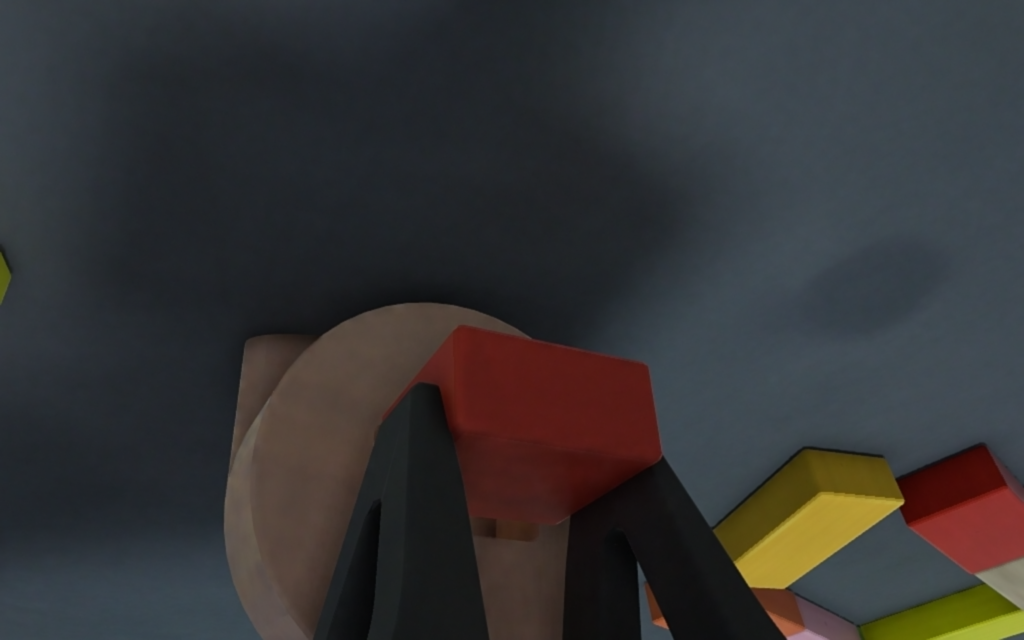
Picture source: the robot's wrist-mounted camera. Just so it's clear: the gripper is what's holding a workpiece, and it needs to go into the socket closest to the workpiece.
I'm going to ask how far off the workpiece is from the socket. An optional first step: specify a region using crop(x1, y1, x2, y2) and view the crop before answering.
crop(220, 230, 630, 640)
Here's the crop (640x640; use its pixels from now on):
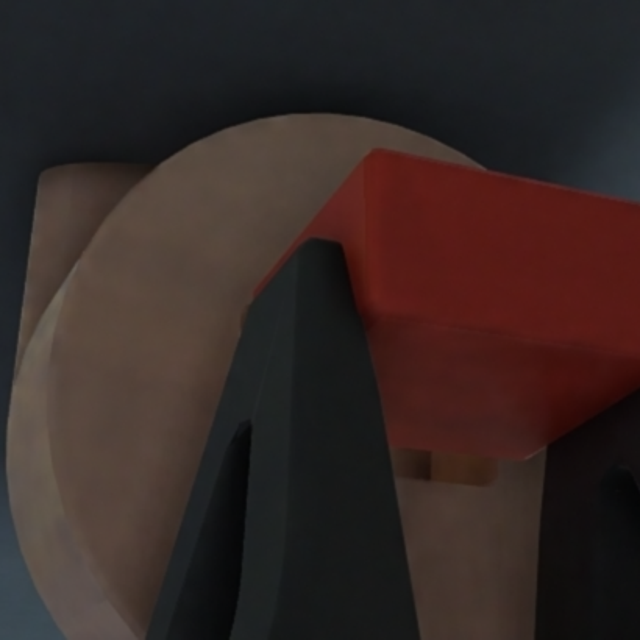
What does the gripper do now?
Swing the workpiece's tail end 5° down in the image, pivoting on its leading end. Move the workpiece 6 mm right and 3 mm up in the image. Then slide it straight in.
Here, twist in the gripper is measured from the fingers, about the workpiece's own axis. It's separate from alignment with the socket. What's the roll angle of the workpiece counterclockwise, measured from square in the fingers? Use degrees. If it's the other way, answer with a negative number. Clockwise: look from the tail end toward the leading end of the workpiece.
0
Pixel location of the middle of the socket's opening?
(372, 396)
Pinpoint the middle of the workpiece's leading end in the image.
(390, 378)
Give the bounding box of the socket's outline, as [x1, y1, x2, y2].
[228, 301, 498, 488]
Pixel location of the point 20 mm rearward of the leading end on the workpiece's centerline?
(481, 299)
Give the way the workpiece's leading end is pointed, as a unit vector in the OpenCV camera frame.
[-0.45, 0.49, 0.75]
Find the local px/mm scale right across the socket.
8.1
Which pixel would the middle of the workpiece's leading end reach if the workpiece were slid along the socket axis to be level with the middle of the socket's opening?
(324, 420)
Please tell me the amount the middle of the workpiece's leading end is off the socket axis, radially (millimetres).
7
